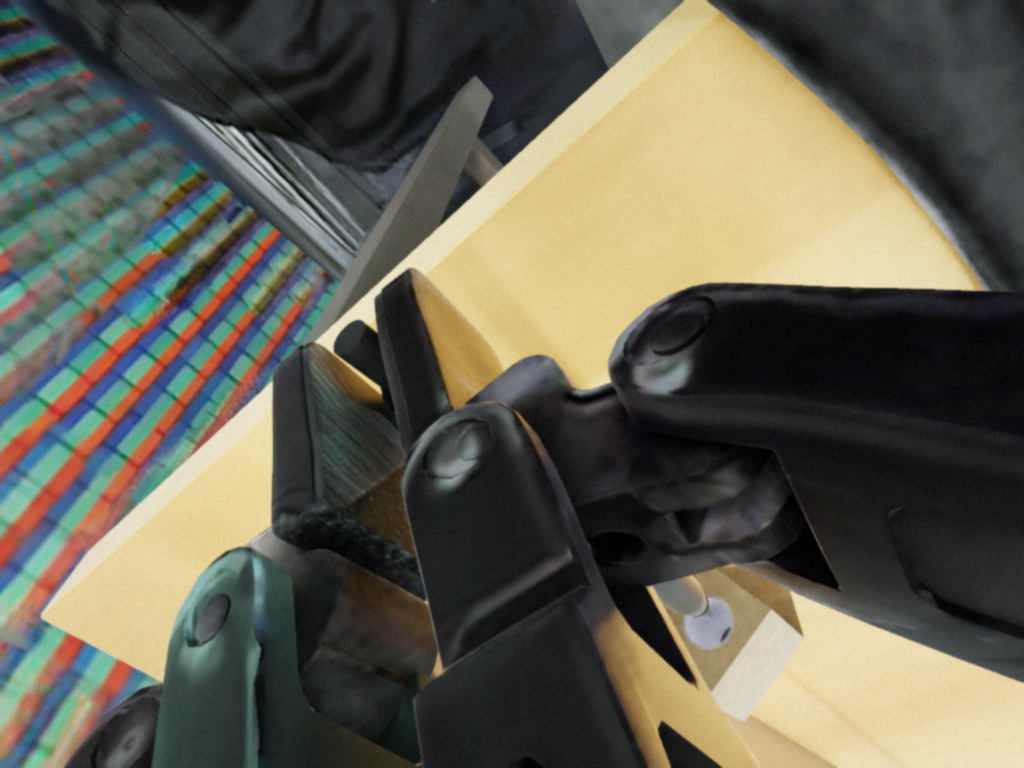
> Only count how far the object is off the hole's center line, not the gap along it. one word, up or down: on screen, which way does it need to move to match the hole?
up

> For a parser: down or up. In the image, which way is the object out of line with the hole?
down

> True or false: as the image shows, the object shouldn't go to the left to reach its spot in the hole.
False

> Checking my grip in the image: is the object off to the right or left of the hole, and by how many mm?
Right, 4.1 mm

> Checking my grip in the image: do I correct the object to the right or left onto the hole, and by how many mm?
Left, 4.1 mm
